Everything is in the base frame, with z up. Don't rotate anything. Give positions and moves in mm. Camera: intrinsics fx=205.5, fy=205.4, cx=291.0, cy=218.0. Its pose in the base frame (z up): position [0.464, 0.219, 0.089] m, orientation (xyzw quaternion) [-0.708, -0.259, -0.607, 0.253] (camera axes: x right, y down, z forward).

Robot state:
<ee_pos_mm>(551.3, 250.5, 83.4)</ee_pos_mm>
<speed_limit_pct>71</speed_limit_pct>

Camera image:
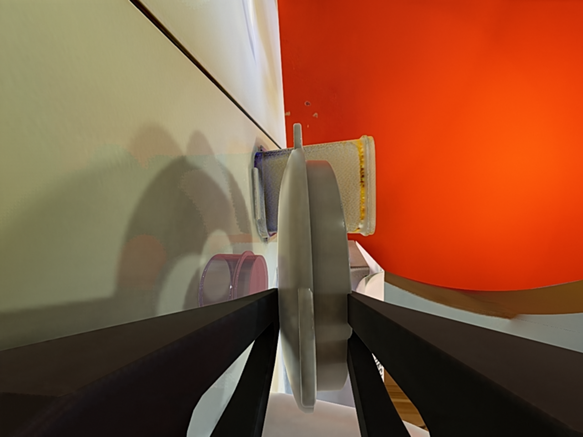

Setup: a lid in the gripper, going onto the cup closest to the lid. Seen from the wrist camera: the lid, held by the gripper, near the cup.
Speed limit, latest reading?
71%
